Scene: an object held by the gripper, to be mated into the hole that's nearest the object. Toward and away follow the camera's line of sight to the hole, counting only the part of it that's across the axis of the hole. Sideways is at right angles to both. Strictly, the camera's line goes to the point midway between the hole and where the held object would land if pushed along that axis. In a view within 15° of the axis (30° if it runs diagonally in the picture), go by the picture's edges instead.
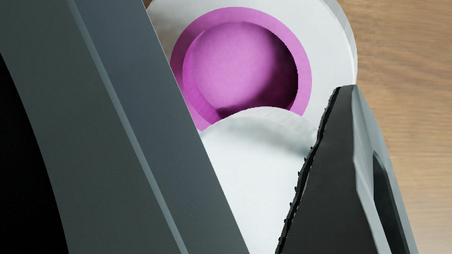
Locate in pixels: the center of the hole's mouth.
(239, 78)

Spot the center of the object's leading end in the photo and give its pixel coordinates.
(267, 176)

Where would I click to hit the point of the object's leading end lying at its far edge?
(233, 233)

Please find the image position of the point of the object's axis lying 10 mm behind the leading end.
(255, 187)

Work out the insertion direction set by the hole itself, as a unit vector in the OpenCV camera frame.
[0.15, -0.33, 0.93]

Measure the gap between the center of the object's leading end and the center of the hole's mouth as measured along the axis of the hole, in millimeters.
35

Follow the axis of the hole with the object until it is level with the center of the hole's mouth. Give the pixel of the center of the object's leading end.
(290, 117)

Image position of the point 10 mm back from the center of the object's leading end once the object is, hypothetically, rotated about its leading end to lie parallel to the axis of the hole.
(259, 198)

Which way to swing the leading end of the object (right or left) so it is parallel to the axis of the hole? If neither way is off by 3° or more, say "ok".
left

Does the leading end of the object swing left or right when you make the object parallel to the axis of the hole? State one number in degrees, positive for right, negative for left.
-10

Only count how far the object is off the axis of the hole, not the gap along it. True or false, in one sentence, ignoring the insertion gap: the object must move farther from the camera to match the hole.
False, it must not move farther from the camera.

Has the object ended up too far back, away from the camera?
Yes

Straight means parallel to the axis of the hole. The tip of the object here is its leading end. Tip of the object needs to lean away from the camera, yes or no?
No

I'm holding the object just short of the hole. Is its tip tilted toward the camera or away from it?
Away from the camera.

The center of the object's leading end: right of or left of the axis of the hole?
right

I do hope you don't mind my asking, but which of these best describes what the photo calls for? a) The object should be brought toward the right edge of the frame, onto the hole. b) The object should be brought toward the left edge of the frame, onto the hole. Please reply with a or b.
b
